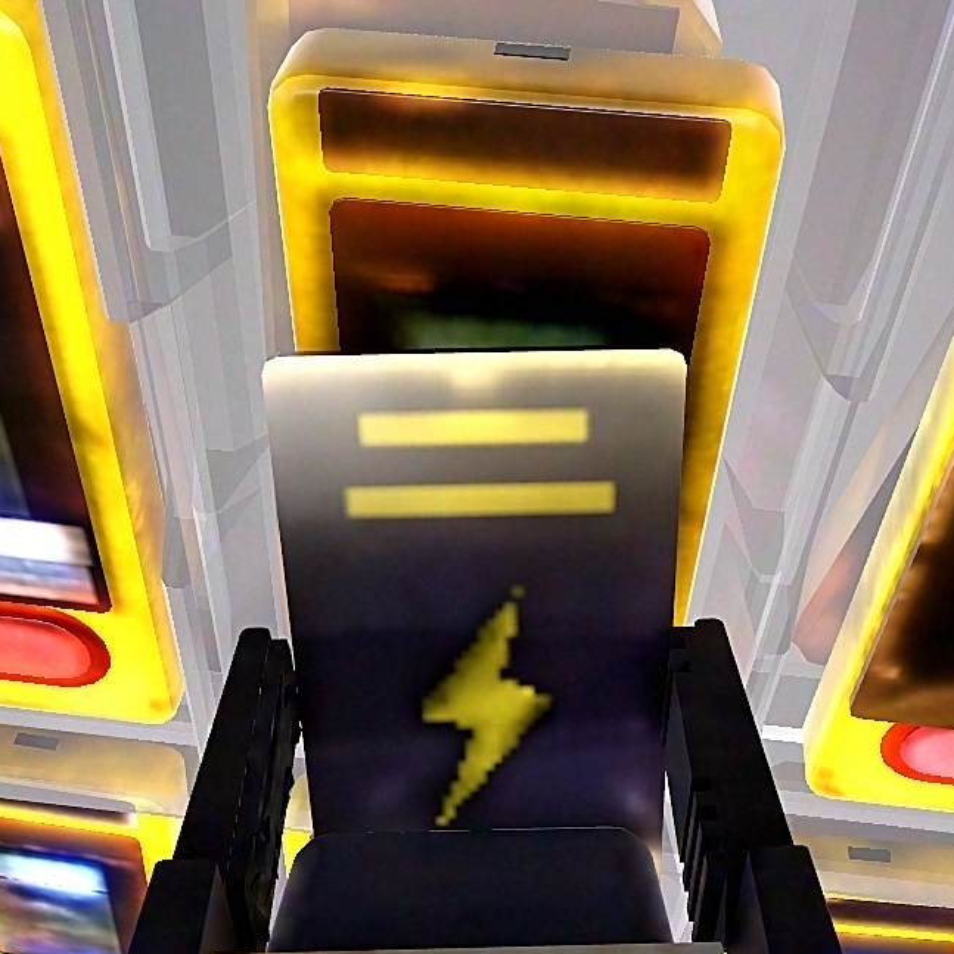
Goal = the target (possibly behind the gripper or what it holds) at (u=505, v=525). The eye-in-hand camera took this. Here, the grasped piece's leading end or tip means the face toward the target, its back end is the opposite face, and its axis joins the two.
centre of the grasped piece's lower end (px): [484, 678]
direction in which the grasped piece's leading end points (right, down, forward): [-0.02, -0.45, 0.89]
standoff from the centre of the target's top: 28.6 mm
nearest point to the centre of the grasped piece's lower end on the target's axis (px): [483, 675]
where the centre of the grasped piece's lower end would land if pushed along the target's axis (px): [506, 527]
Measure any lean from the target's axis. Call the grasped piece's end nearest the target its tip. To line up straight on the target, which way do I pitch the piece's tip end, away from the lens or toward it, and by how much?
Toward the lens, 19.0°
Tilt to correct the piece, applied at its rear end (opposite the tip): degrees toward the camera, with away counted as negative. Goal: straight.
-19.0°
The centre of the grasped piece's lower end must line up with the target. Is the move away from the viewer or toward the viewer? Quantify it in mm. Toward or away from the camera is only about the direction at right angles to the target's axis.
toward, 0.4 mm
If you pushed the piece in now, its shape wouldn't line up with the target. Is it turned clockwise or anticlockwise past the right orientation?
It's turned anticlockwise past it.
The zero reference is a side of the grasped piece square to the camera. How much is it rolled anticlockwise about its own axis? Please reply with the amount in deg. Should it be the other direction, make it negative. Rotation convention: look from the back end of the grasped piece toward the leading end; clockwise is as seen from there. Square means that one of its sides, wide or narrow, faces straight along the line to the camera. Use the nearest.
1.6
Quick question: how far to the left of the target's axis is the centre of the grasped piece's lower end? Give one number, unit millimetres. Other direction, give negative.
-0.1
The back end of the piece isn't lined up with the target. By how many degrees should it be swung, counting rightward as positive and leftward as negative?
-4.3°
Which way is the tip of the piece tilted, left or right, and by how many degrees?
Left, 4.3 degrees
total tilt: 19.5°
